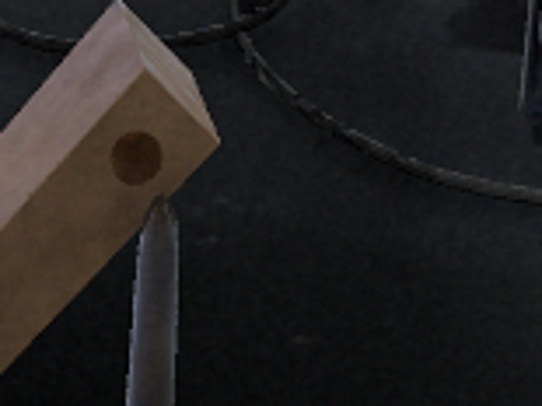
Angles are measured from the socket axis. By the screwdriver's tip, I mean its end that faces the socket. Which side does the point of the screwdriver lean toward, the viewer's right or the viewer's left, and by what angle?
The viewer's right, 11°
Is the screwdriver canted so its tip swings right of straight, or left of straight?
Right
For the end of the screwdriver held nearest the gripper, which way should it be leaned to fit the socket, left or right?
right
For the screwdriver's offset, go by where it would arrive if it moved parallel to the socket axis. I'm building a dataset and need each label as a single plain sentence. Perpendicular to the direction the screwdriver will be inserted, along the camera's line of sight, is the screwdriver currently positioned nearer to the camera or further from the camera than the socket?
It is positioned further from the camera.
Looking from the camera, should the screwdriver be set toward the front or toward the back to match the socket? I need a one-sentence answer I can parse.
It should be set toward the front.
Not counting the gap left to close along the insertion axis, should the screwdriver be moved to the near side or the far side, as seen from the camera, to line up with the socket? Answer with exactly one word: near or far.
near
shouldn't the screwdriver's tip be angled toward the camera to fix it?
yes
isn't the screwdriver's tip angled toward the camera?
no
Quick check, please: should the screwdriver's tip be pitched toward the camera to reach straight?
Yes
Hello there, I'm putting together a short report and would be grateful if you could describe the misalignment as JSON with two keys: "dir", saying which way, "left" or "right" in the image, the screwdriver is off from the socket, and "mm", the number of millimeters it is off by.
{"dir": "right", "mm": 2}
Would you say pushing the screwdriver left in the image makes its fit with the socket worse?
No
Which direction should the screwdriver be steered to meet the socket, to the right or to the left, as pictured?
It should be steered to the left.
